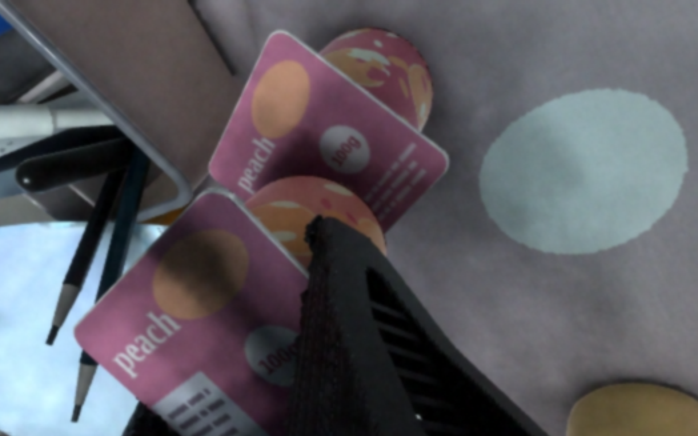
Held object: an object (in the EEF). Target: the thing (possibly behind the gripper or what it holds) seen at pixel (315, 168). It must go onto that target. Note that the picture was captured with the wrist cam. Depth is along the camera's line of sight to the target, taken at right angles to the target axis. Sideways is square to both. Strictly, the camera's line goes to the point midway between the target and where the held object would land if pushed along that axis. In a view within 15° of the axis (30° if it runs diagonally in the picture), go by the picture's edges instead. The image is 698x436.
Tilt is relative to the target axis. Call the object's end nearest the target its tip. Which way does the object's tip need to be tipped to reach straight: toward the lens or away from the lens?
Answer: Toward the lens, by 14°.
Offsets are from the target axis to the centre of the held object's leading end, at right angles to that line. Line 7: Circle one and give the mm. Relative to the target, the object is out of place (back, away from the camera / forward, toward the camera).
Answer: Back, away from the camera, 16 mm
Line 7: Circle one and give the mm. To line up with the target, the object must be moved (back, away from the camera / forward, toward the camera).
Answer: Forward, toward the camera, 16 mm
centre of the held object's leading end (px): [314, 243]
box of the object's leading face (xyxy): [246, 173, 386, 305]
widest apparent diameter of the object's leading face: 146 px
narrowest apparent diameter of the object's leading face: 125 px
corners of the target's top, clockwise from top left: [275, 20], [457, 163], [344, 275], [202, 172]
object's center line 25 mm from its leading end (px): [289, 281]
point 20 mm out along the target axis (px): [290, 202]
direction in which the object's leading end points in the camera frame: [0.27, -0.47, 0.84]
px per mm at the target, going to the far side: 2.5
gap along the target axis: 12 mm
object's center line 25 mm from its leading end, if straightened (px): [282, 294]
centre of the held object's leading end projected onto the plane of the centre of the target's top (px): [327, 221]
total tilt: 14 degrees
